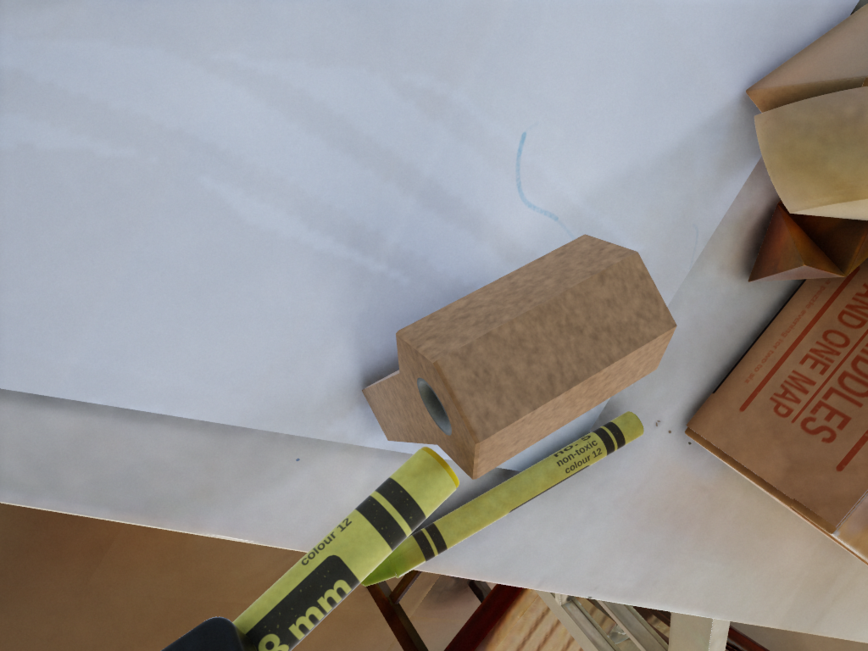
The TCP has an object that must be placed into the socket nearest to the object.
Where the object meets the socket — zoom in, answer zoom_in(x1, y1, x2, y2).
zoom_in(250, 350, 540, 640)
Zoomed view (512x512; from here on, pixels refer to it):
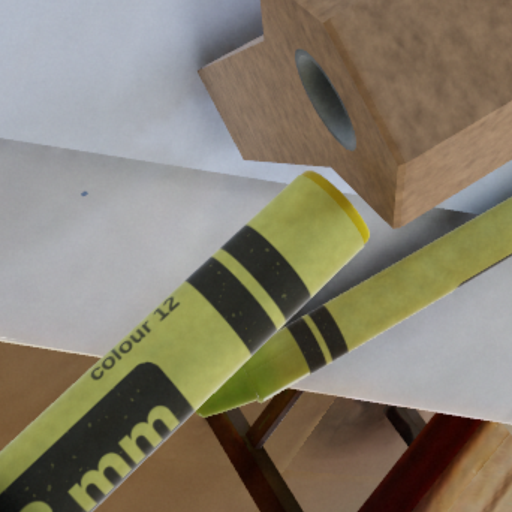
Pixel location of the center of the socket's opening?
(324, 99)
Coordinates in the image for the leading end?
(338, 203)
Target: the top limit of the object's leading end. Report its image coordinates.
(307, 167)
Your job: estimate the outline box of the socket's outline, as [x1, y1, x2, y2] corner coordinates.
[298, 55, 352, 144]
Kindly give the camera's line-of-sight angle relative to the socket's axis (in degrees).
76
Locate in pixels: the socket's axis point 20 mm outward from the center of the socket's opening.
(118, 215)
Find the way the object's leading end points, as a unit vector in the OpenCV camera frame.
[0.72, -0.61, 0.34]
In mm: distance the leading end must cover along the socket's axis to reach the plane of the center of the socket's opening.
4 mm
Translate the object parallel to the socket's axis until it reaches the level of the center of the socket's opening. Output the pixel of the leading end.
(374, 182)
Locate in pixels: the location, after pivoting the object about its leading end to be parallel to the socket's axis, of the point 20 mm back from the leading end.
(127, 328)
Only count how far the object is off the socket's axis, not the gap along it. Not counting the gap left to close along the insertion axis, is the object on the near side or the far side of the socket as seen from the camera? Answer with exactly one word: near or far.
near
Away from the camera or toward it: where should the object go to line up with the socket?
Away from it
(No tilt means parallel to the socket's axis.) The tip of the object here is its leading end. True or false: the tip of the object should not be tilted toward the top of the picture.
True
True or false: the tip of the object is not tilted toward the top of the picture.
False
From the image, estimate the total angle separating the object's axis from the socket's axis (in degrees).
13
